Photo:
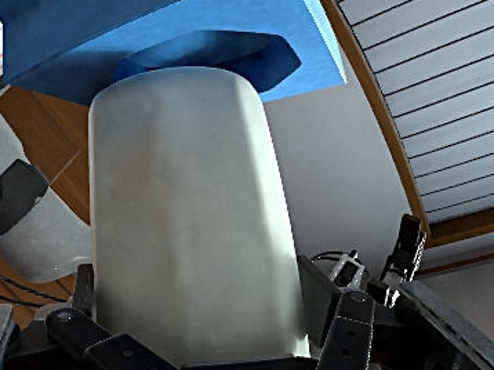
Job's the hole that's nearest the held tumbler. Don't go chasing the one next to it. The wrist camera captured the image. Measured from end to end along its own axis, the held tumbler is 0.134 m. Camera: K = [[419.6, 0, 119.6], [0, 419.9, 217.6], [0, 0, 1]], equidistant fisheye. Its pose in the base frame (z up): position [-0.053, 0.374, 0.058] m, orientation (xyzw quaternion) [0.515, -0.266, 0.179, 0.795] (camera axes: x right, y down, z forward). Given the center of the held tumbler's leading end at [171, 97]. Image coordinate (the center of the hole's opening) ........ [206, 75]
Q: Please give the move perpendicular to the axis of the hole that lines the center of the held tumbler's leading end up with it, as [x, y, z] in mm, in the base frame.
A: [14.0, 12.4, 0.8]
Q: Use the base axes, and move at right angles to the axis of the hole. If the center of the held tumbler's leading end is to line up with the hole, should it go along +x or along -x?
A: +x
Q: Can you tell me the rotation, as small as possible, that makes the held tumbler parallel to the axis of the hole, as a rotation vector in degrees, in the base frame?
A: [0, 0, 0]
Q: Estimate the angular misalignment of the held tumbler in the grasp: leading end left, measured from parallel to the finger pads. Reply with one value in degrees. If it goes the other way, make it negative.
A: 4
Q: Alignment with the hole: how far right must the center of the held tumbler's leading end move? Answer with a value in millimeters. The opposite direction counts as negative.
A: 14.6
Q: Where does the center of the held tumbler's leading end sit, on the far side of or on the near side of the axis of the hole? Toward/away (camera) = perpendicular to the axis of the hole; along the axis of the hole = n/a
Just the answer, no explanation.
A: Far side
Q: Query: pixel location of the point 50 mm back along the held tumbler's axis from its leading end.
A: [187, 222]
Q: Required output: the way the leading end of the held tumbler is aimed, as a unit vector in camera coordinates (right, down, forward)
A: [-0.10, -0.99, 0.07]
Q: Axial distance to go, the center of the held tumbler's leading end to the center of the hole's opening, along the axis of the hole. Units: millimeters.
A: 2.6 mm
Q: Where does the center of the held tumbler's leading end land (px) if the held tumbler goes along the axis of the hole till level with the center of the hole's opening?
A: [170, 91]
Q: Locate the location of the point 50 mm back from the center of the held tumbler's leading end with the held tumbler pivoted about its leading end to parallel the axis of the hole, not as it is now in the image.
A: [186, 222]
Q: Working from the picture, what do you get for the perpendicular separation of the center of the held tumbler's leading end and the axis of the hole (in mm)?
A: 18.7 mm
